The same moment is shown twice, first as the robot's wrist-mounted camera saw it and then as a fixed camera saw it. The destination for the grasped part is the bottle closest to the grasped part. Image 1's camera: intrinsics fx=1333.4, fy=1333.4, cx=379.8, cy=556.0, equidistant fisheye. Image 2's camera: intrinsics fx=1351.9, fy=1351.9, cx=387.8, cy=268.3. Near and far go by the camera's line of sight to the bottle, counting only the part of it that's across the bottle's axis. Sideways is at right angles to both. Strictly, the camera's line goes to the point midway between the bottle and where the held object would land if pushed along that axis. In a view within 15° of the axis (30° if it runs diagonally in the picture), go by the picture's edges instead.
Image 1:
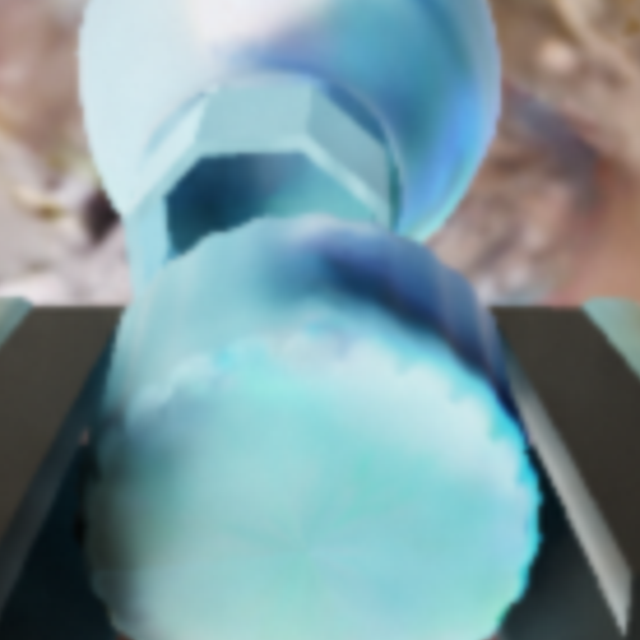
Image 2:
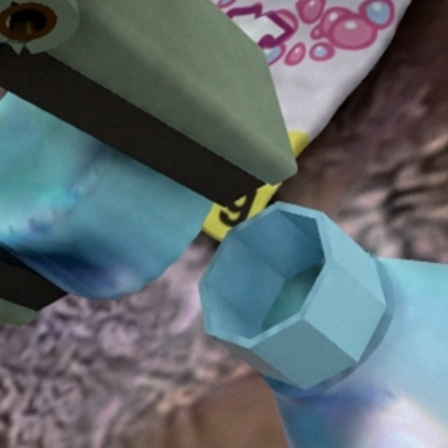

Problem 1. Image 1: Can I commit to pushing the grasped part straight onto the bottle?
Not yet. Move the grasped part 5.1 mm to the left. Then guide it straight on.
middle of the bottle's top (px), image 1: (260, 262)
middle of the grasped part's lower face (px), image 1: (308, 398)
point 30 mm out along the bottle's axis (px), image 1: (238, 428)
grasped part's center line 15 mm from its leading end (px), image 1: (308, 509)
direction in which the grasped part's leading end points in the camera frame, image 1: [-0.05, -0.60, 0.80]
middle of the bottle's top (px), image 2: (263, 272)
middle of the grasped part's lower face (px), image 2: (136, 206)
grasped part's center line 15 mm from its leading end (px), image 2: (65, 152)
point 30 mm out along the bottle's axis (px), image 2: (143, 174)
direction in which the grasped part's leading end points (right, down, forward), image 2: [0.52, 0.46, 0.72]
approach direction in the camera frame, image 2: [0.50, 0.47, 0.73]
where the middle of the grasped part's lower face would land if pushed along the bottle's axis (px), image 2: (237, 285)
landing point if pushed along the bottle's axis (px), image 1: (314, 263)
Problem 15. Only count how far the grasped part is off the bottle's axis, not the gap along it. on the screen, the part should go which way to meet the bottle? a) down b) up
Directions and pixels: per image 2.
b
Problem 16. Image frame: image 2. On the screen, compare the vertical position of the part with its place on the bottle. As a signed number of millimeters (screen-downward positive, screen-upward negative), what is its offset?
+4.2 mm
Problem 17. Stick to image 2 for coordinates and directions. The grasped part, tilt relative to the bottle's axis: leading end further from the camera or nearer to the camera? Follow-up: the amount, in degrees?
nearer, 1 degree
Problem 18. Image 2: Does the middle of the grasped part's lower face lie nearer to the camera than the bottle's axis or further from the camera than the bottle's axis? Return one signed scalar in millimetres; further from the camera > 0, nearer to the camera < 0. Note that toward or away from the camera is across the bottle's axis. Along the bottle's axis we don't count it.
2.9
